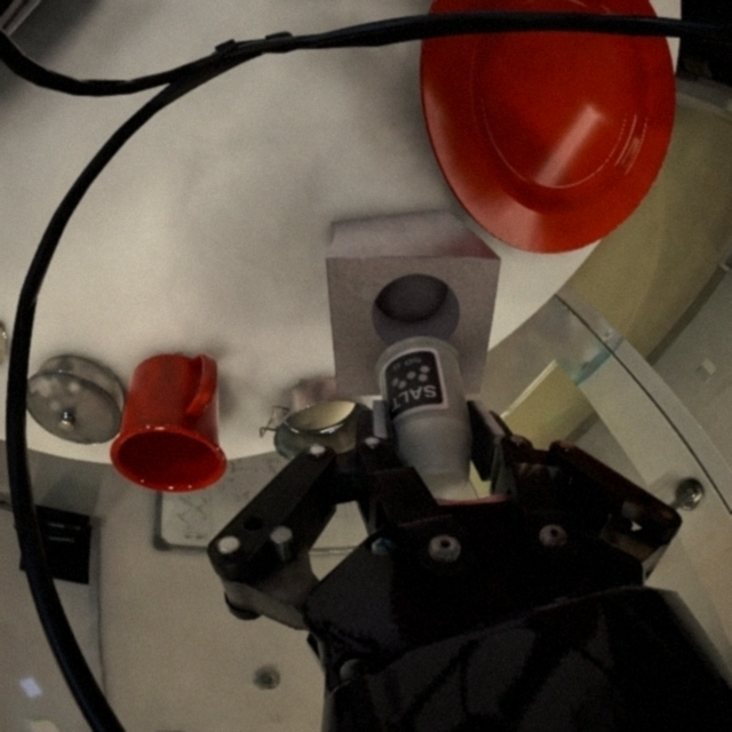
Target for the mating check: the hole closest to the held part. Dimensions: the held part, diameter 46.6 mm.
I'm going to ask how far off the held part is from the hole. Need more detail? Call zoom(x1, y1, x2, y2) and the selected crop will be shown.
zoom(220, 260, 540, 580)
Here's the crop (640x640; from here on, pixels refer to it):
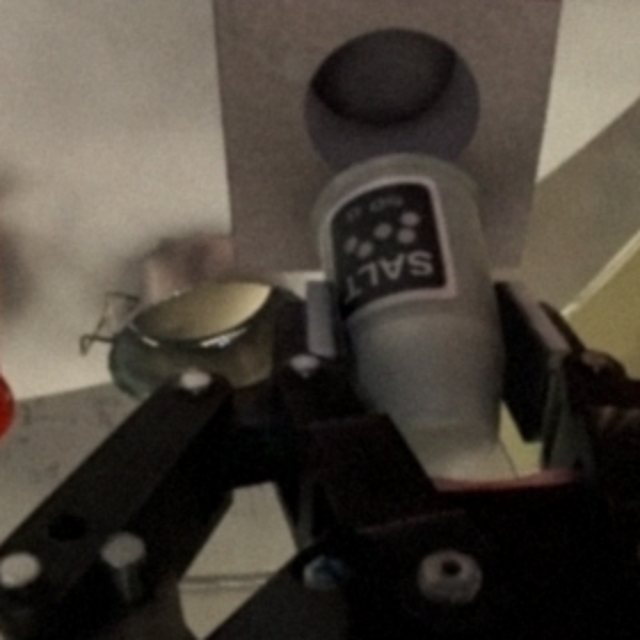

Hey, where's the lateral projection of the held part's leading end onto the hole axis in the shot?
(399, 142)

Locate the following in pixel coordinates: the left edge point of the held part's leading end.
(312, 234)

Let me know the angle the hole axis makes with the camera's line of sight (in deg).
27°

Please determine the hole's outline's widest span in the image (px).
176 px

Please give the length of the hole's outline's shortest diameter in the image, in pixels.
157 px

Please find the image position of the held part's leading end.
(397, 219)

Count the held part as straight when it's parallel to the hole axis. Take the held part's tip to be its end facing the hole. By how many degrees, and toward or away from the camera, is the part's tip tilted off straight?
8 degrees, toward the camera.

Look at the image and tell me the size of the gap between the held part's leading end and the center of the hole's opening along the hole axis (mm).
16.9 mm

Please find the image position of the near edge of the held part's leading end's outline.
(383, 151)

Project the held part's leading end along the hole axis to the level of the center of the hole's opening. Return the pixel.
(391, 185)

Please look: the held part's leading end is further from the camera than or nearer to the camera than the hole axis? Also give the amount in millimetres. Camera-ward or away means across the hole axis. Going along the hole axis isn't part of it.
further, 22.7 mm

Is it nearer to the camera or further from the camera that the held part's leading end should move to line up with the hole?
nearer

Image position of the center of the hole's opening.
(392, 112)

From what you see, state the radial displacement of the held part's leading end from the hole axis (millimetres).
23.1 mm
